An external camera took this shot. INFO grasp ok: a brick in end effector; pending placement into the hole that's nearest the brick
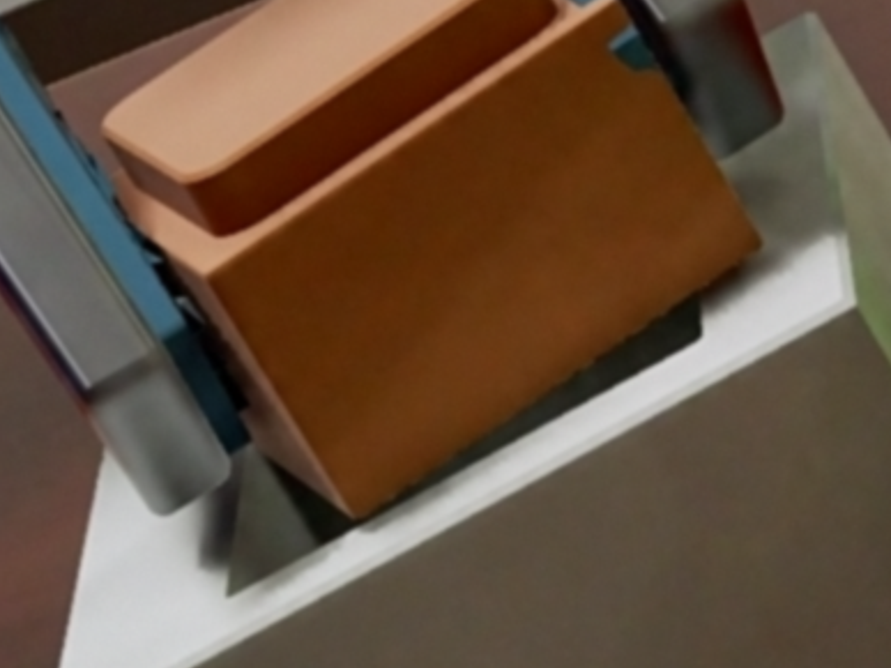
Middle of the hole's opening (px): [465, 387]
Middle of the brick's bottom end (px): [488, 338]
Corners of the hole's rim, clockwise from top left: [248, 432], [693, 187], [702, 338], [224, 600]
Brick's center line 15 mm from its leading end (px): [374, 151]
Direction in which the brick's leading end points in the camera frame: [0.52, 0.82, 0.26]
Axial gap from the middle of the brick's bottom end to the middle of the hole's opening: 2.1 mm
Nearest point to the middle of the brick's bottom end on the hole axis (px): [449, 361]
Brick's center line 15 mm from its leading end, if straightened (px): [372, 147]
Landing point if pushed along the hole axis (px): [504, 364]
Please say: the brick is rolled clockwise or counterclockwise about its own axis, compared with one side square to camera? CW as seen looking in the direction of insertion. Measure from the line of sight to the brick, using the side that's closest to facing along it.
Counterclockwise
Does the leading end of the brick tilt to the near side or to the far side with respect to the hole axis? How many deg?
Far side, 4°
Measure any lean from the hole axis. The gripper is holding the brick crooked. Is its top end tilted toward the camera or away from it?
toward
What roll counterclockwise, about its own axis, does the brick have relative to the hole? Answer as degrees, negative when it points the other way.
19
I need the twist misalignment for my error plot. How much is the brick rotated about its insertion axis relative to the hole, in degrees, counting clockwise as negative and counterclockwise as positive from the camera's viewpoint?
19°
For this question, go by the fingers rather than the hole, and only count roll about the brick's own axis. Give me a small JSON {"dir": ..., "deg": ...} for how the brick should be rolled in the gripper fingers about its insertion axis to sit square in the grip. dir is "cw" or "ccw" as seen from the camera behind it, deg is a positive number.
{"dir": "cw", "deg": 5}
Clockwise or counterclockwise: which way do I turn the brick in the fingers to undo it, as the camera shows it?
clockwise
